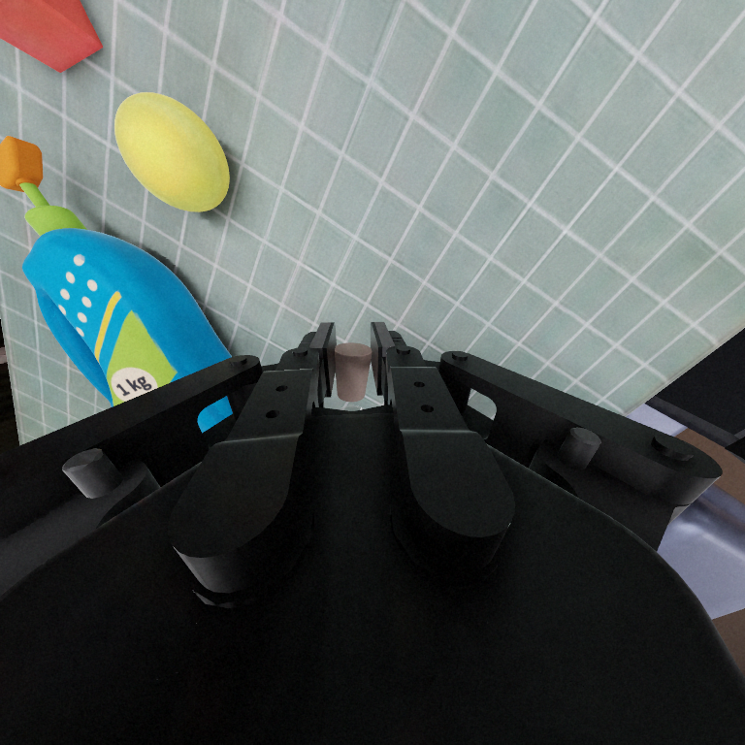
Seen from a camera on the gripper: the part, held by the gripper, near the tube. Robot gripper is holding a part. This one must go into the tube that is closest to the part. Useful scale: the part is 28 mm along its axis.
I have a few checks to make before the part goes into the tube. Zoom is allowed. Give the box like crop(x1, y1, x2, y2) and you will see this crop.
crop(290, 320, 420, 450)
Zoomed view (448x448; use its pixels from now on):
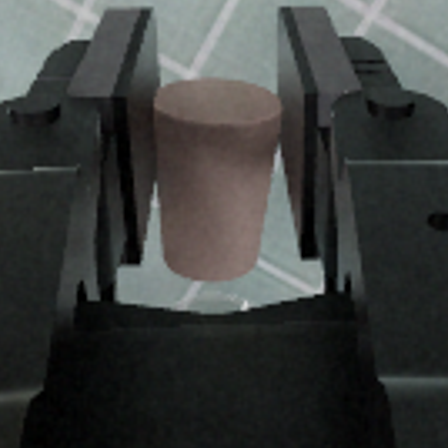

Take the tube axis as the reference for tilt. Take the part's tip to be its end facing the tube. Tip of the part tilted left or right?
Right

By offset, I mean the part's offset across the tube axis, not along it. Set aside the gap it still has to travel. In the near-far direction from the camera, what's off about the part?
It's too near the camera.

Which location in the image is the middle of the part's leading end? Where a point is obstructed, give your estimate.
(210, 257)

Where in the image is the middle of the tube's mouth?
(221, 322)

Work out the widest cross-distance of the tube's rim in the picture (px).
95 px

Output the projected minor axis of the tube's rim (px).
55 px

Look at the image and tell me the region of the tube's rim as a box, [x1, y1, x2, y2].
[173, 295, 268, 352]

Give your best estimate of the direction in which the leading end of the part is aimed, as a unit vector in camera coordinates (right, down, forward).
[-0.08, 0.90, 0.44]

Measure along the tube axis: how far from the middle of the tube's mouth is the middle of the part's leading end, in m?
0.016 m

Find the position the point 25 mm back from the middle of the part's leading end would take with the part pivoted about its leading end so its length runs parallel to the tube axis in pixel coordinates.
(230, 114)

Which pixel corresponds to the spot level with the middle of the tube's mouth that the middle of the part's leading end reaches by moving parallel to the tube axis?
(199, 338)

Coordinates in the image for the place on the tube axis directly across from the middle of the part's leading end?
(233, 244)
